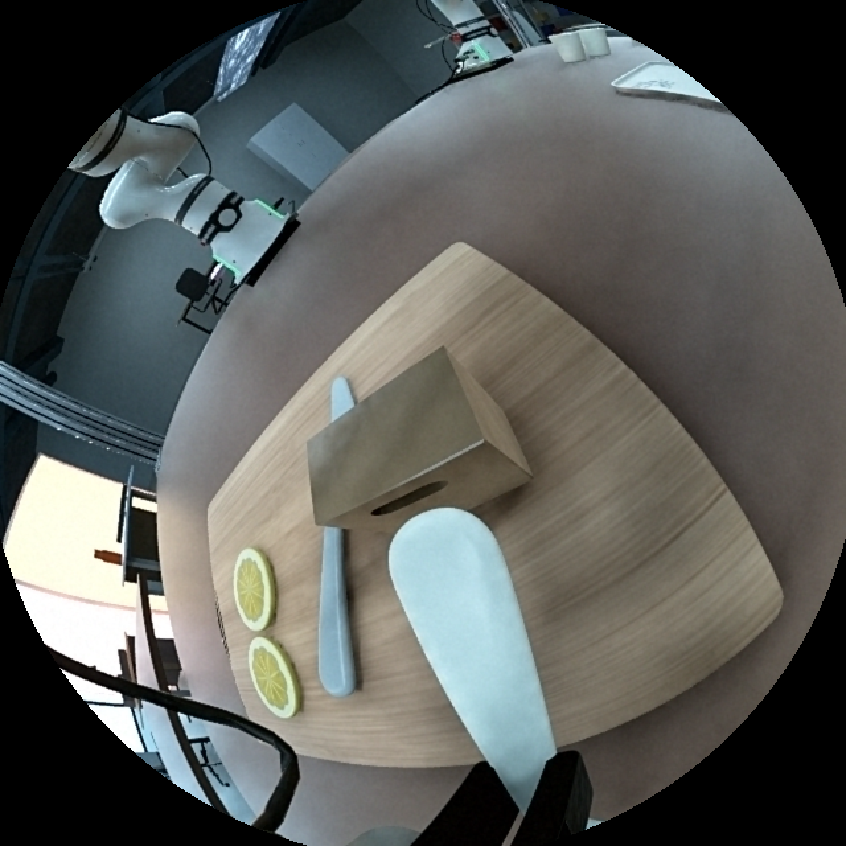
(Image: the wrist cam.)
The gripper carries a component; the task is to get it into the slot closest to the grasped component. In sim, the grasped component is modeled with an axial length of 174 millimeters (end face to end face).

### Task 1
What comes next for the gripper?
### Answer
Tilt the component's tail end 4.2 deg left and 5.9 deg toward the camera, pivoting on its leading end. Shift the component 2.4 mm left and 17.3 mm away from the camera. Then guide it straight in.
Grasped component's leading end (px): (422, 513)
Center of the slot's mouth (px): (407, 499)
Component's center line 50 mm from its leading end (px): (504, 721)
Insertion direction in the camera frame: [-0.26, -0.82, 0.52]
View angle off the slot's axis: 72.2 deg
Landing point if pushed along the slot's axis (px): (411, 473)
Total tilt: 7.2 deg
